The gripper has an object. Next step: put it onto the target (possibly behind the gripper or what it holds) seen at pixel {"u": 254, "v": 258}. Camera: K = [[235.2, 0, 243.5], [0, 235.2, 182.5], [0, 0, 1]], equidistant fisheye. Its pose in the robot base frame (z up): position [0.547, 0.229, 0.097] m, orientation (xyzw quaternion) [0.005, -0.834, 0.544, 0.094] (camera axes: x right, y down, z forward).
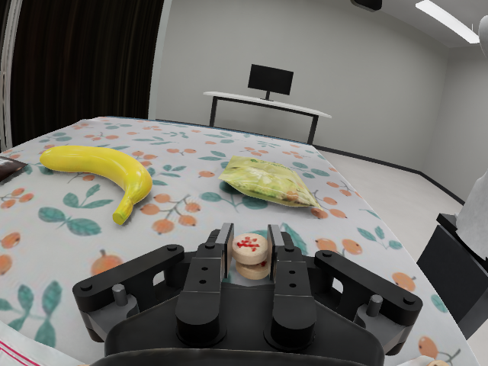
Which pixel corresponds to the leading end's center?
(249, 253)
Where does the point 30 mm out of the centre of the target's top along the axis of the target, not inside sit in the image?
(263, 223)
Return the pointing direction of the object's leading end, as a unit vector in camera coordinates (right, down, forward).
[-0.01, 0.92, 0.39]
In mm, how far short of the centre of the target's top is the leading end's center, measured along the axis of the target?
4.1 mm
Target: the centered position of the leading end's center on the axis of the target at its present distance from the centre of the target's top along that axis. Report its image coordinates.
(256, 254)
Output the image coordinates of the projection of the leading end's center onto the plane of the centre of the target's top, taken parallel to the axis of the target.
(248, 258)
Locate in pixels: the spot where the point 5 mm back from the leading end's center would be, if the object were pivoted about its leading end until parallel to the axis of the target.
(251, 248)
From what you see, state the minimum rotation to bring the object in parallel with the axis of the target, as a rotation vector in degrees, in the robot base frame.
[-1, -8, 0]
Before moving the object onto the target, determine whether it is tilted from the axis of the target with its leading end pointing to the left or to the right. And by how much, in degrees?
8.5 deg right
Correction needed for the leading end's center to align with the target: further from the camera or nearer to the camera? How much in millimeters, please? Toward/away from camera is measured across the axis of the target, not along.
0.9 mm further
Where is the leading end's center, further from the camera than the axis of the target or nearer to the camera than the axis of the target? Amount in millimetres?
0.9 mm nearer
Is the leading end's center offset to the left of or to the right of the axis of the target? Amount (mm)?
4.2 mm left
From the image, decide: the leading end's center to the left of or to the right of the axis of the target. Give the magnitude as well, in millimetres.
4.2 mm left
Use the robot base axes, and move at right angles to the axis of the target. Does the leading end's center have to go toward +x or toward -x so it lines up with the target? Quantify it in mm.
4.3 mm -x
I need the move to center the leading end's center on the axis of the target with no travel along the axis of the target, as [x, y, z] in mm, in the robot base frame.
[-4.3, 0.3, 0.0]
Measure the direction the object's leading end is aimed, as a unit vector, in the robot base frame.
[-0.15, 0.03, -0.99]
